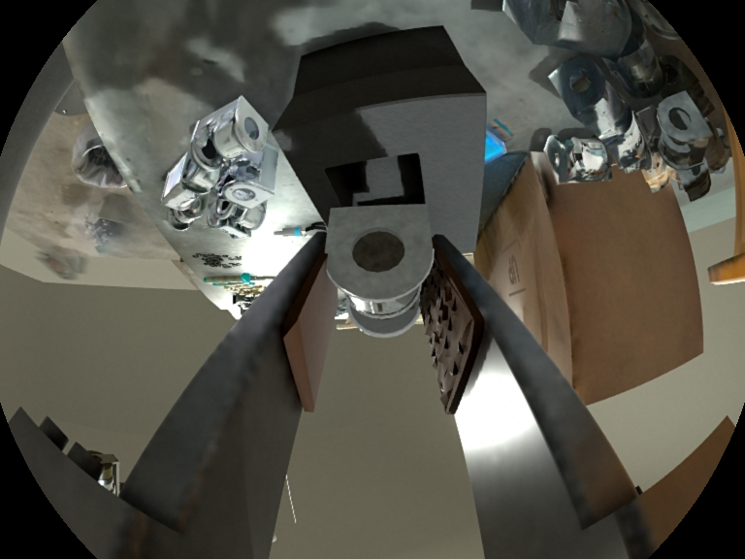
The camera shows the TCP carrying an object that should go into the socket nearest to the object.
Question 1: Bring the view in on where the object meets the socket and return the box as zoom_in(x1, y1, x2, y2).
zoom_in(190, 30, 500, 340)
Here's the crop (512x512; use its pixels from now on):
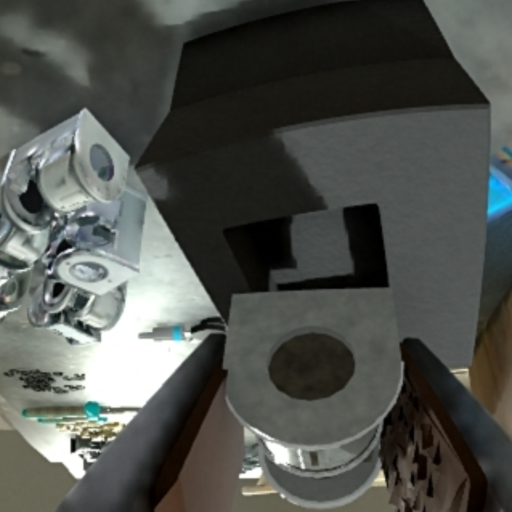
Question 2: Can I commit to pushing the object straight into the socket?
No. Roll the object 9° counterclockwise, as seen from its tail end. Then guide it straight in.
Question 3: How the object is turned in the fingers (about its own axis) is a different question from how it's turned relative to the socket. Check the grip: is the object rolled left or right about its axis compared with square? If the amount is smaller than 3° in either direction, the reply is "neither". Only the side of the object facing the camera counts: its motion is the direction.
left
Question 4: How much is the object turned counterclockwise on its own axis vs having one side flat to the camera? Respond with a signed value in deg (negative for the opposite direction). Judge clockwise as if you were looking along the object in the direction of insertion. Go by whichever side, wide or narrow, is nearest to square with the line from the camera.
3
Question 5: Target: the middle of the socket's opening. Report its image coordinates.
(318, 282)
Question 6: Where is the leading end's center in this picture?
(317, 349)
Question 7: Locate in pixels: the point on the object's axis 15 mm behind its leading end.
(317, 414)
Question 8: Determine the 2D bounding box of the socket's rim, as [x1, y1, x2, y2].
[221, 202, 394, 340]
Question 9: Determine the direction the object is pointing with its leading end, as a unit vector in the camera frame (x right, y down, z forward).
[0.02, -0.89, 0.45]
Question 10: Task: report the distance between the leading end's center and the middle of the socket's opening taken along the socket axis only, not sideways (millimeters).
19.5
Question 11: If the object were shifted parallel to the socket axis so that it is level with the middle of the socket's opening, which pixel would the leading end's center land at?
(318, 282)
